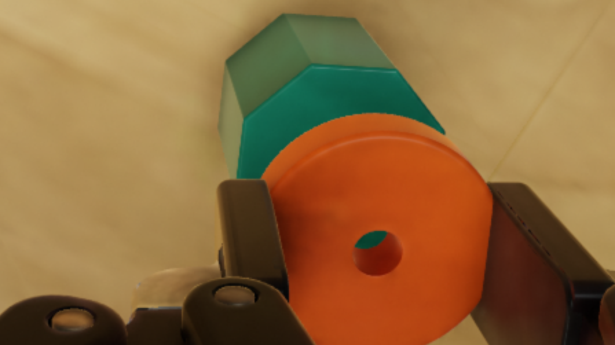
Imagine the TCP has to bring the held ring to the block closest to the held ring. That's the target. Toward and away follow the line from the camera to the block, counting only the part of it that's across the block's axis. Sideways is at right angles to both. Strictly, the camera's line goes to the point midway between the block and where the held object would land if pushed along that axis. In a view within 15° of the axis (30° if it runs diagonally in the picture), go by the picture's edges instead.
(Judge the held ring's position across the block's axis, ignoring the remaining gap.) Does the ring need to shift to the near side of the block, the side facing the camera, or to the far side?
far
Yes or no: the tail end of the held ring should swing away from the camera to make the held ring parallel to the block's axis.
yes
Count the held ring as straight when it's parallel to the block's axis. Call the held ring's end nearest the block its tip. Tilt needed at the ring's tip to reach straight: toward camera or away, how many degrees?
Toward, 2°
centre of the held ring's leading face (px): [364, 224]
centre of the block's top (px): [338, 165]
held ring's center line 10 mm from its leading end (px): [377, 251]
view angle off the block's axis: 24°
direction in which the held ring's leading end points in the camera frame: [-0.01, -0.35, 0.94]
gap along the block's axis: 30.9 mm
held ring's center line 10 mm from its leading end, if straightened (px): [378, 252]
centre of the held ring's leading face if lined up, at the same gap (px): [375, 238]
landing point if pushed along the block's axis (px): [329, 152]
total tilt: 2°
